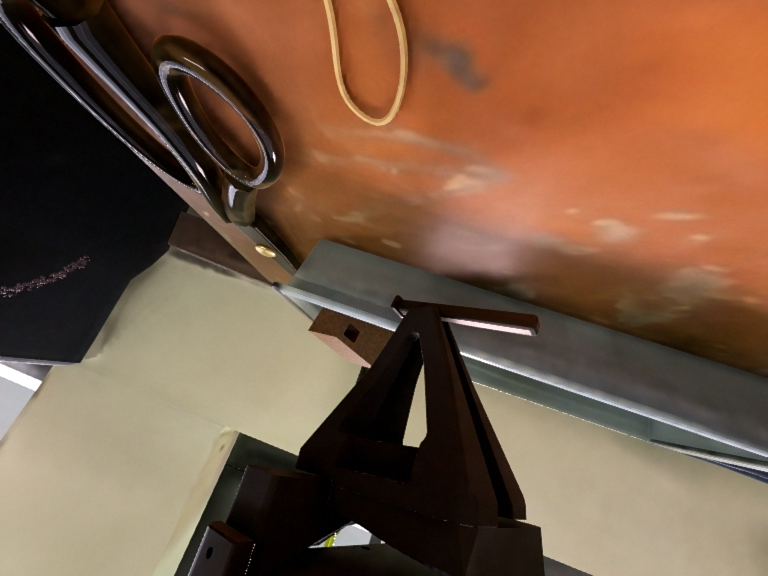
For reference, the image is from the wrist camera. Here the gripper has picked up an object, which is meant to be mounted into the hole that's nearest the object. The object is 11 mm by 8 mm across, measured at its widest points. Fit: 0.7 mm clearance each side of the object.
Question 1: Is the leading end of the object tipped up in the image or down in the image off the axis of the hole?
Up
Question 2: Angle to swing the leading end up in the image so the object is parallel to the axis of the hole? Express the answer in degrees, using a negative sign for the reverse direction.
-2
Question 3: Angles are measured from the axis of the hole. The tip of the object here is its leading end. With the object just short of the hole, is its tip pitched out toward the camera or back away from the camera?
Back away from the camera
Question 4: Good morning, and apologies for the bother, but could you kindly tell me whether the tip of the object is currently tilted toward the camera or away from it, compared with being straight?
Away
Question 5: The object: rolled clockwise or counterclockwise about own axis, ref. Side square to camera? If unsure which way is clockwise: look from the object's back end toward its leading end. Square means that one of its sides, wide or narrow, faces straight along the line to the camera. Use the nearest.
Clockwise
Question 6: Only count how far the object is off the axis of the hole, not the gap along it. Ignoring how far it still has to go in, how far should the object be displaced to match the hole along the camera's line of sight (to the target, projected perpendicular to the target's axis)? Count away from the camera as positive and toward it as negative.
+20 mm
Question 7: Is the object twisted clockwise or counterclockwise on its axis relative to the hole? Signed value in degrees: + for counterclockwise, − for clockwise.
1
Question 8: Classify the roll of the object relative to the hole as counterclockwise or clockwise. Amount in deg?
1 deg counterclockwise
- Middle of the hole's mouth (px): (351, 333)
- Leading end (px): (397, 306)
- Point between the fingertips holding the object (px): (427, 311)
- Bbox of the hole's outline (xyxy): [343, 322, 360, 343]
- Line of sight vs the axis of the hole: 42 deg
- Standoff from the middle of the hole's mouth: 0.056 m
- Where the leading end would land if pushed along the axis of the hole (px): (334, 300)
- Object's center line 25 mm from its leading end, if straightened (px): (438, 310)
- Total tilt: 3 deg
